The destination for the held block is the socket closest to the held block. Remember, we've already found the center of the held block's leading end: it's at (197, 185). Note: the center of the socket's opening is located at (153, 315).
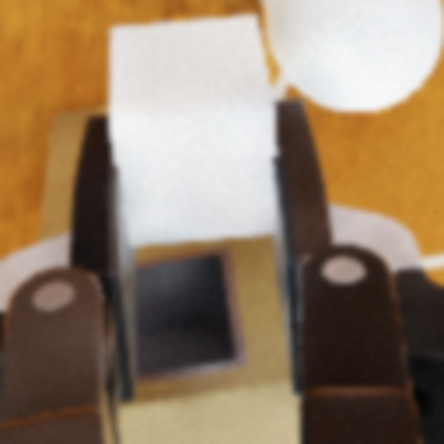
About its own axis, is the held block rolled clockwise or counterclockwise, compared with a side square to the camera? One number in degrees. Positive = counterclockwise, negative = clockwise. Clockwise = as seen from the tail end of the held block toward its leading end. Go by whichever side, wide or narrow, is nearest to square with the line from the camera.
0.4
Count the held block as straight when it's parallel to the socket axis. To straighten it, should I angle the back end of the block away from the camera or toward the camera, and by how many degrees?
Away from the camera, 9.1 degrees
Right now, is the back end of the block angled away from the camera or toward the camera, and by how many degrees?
Toward the camera, 9.1 degrees
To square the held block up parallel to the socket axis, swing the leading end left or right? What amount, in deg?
right, 3.5°
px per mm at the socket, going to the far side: 4.1
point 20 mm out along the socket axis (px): (134, 215)
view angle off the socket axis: 50.6°
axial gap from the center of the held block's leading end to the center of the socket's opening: 23.8 mm
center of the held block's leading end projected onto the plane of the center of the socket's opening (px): (217, 306)
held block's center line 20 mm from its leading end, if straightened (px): (179, 77)
